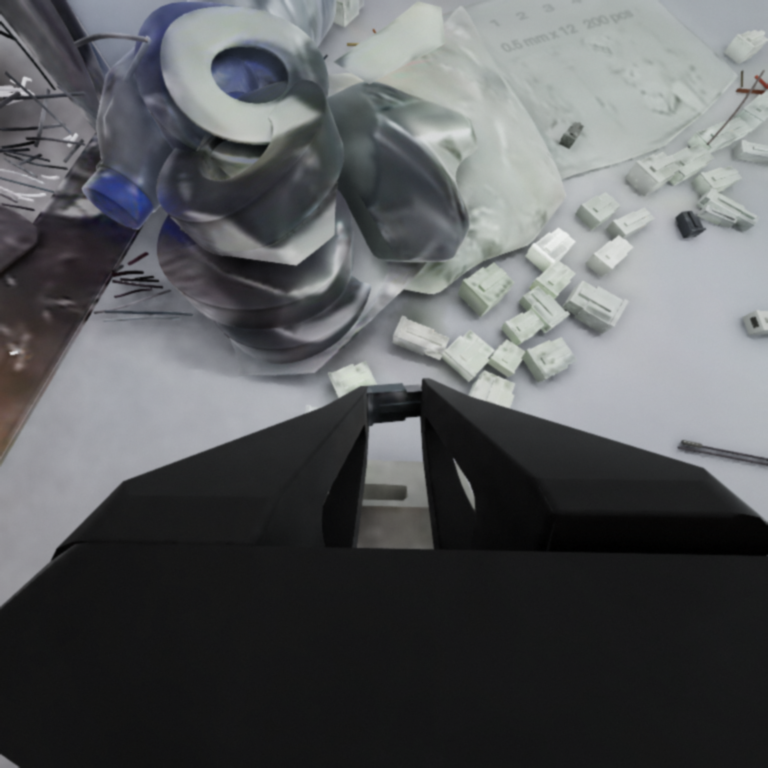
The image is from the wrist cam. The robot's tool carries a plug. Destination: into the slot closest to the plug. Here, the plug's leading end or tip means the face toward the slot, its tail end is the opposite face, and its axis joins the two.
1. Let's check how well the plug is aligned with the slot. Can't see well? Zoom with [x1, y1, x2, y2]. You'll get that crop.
[280, 360, 480, 560]
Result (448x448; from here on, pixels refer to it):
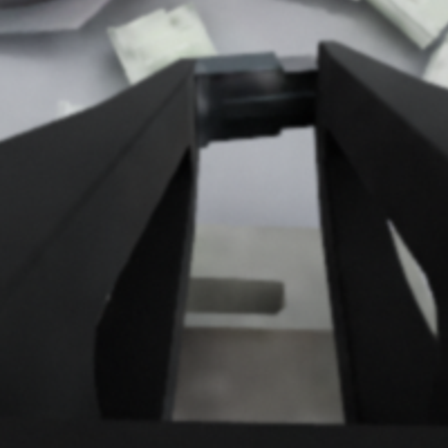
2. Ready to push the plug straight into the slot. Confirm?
No. Swing the plug's tail end 11° away from the camera, pivoting on its leading end. Roll it 11° clockwise, as seen from its tail end. Move the plug 5 mm left. Then guide it straight in.
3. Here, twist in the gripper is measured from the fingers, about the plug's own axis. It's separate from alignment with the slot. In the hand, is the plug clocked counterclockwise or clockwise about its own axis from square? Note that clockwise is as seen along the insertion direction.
counterclockwise
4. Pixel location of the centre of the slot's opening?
(216,294)
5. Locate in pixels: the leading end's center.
(255,131)
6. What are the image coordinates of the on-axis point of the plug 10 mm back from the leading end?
(257,73)
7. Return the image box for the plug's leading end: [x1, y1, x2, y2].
[191, 116, 318, 148]
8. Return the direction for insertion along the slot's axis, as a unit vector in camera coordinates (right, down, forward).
[-0.03, 0.97, 0.24]
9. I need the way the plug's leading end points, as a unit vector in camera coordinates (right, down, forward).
[-0.01, 0.90, 0.43]
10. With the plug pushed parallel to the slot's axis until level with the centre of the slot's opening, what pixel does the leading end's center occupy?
(249,295)
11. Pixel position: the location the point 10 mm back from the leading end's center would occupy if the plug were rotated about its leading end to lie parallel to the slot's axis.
(258,68)
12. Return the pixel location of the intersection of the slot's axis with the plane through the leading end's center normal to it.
(221,130)
